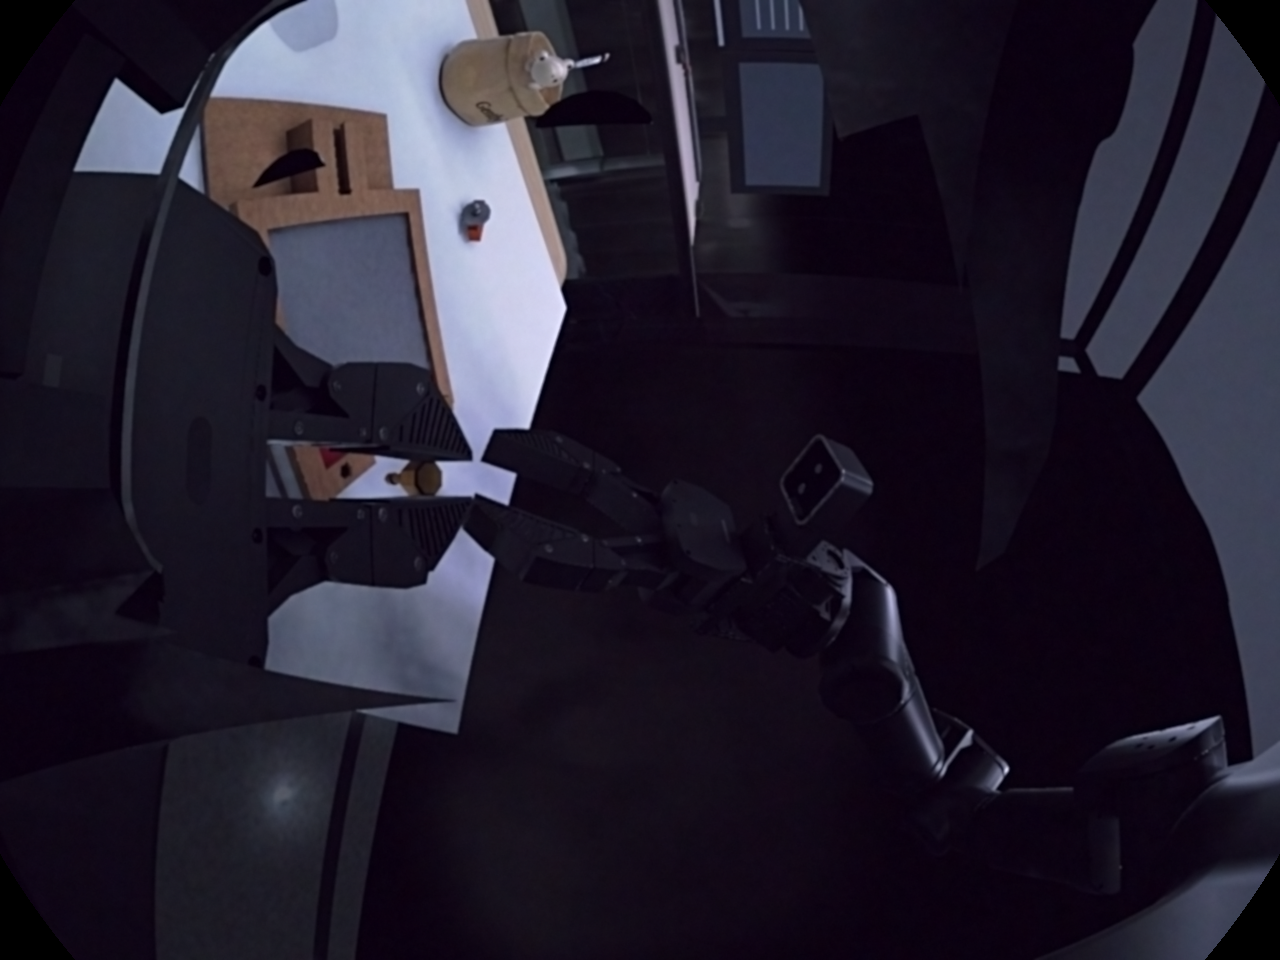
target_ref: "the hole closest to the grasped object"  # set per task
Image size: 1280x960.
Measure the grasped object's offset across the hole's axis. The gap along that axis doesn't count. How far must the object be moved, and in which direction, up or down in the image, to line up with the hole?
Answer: 2.9 mm up
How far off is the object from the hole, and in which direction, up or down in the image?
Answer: 2.9 mm down
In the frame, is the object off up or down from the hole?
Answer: down
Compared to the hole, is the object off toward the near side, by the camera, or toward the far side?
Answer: Toward the near side, 2.8 mm.
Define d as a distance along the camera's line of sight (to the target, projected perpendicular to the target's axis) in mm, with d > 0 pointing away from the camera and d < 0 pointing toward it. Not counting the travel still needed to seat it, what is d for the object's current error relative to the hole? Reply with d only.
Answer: -2.8
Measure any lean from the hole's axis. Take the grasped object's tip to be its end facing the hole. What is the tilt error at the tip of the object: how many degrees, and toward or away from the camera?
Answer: 19° away from the camera
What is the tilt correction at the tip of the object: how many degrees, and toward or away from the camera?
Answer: 19° toward the camera
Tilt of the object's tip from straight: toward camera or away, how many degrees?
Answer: Away, 19°
